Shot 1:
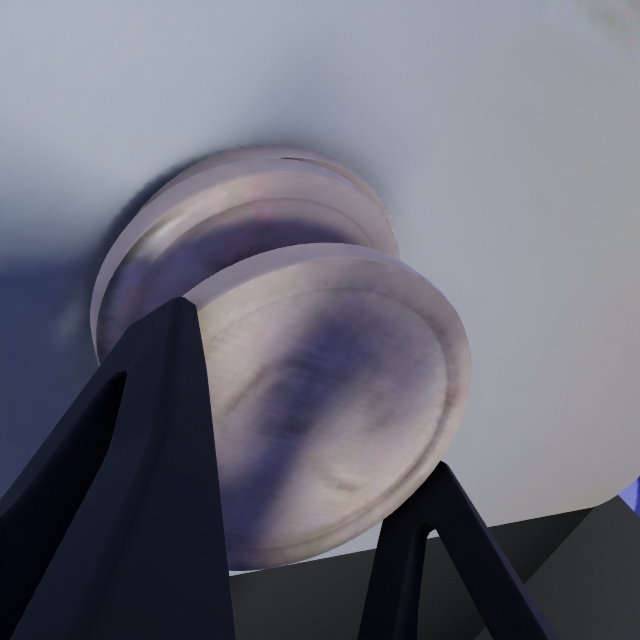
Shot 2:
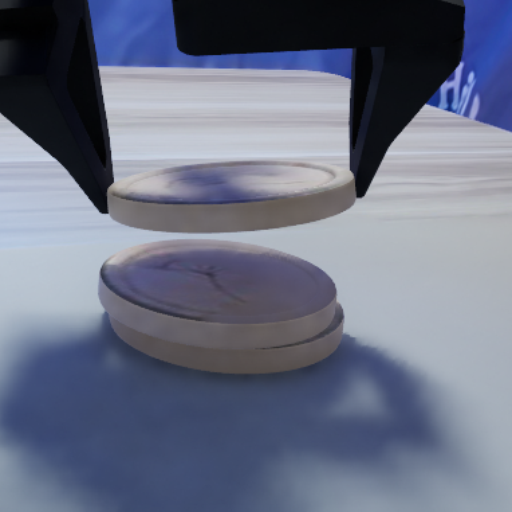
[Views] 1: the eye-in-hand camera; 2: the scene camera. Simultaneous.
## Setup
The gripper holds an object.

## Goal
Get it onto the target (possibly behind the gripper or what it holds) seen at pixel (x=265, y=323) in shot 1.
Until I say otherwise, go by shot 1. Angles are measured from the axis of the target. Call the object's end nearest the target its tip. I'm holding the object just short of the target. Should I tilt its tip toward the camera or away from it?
Toward the camera.
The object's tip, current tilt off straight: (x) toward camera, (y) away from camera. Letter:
y
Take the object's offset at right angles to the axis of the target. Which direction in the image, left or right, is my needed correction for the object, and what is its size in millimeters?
Right, 3 mm
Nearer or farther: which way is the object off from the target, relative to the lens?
Farther
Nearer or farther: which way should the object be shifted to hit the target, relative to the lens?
Nearer
